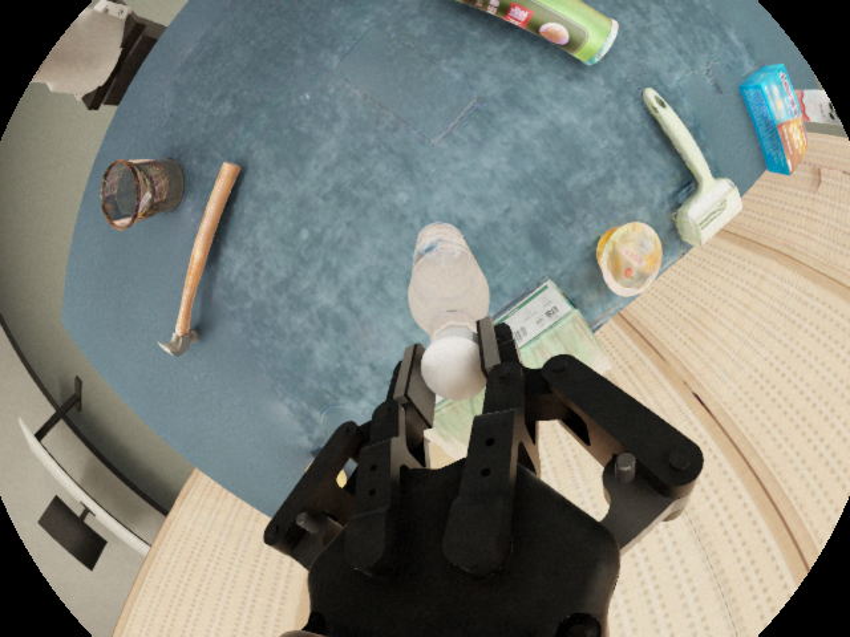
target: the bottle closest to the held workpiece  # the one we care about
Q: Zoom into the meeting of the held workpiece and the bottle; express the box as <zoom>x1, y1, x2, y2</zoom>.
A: <zoom>380, 300, 520, 440</zoom>
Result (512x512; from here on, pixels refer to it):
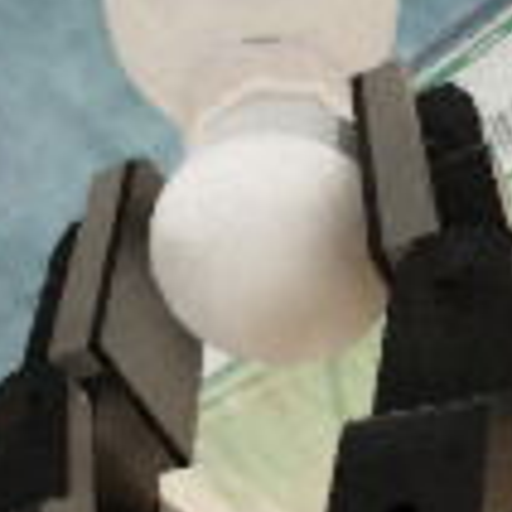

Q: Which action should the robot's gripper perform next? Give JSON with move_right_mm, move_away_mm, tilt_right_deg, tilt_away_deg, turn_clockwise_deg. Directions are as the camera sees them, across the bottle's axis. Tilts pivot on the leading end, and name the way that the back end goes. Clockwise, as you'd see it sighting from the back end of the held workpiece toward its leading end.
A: {"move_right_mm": -0.2, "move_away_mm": -3.8, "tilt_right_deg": 10, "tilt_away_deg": 13, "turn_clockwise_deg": 0}

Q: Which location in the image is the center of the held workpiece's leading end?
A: [286, 214]

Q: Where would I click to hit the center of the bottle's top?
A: [277, 158]

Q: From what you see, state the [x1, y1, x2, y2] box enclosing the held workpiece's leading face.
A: [171, 101, 404, 319]

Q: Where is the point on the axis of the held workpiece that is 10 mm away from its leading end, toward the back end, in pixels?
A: [276, 244]

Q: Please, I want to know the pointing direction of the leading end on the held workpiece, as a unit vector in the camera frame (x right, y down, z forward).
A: [0.22, -0.25, 0.94]

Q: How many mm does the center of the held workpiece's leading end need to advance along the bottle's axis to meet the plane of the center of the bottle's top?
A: 8.1 mm

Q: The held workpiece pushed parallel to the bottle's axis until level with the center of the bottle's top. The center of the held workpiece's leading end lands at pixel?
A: [281, 181]

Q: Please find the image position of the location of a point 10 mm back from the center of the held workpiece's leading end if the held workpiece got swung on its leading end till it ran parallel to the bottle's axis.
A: [293, 258]

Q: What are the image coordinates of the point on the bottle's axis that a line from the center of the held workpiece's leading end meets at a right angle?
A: [281, 190]
